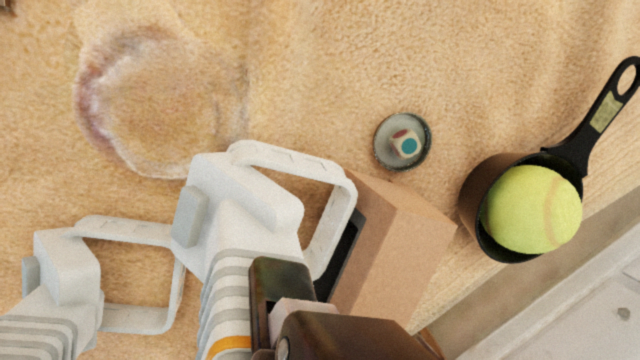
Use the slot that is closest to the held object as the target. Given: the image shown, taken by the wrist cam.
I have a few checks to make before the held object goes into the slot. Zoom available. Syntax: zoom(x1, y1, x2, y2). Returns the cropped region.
zoom(70, 40, 390, 360)
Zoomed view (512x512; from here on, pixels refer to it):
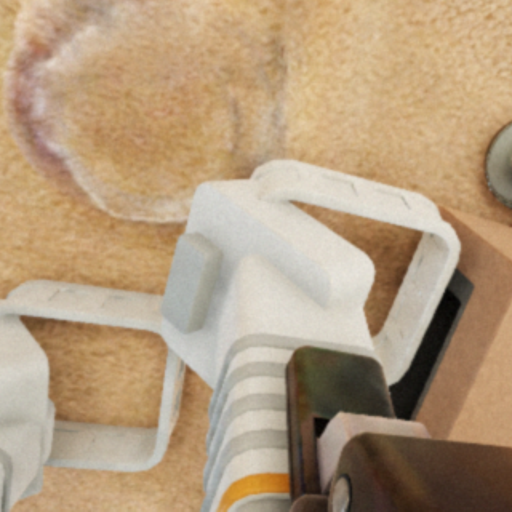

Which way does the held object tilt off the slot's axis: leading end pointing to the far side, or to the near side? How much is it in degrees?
3 degrees to the near side

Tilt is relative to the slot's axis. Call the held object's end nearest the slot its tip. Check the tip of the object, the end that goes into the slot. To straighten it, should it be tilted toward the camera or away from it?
Away from it

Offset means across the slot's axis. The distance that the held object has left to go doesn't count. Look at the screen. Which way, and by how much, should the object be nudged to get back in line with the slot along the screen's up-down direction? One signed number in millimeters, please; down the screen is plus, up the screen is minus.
+28.9 mm

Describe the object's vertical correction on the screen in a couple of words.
Move it down

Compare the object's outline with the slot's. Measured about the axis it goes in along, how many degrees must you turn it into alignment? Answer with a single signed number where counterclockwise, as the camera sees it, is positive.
+7 degrees

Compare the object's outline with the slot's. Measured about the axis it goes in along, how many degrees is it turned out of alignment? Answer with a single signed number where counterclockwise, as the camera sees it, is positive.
-7 degrees

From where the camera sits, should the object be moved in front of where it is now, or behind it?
behind

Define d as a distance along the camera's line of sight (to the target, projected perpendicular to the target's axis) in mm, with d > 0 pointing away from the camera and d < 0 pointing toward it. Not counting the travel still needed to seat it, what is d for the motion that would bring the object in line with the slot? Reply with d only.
8.4

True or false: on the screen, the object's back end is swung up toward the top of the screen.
False

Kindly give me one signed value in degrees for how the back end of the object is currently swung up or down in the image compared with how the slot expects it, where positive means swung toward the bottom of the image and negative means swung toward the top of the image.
+2°
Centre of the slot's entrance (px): (408, 370)
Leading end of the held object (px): (422, 298)
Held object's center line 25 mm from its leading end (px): (364, 287)
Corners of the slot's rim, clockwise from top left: (430, 269), (461, 302), (385, 475), (364, 426)
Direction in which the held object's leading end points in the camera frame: [0.90, 0.22, 0.38]
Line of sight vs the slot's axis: 60 degrees
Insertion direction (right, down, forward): [0.87, 0.25, 0.43]
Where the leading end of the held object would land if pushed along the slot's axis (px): (431, 300)
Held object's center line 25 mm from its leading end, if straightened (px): (366, 286)
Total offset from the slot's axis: 30.1 mm
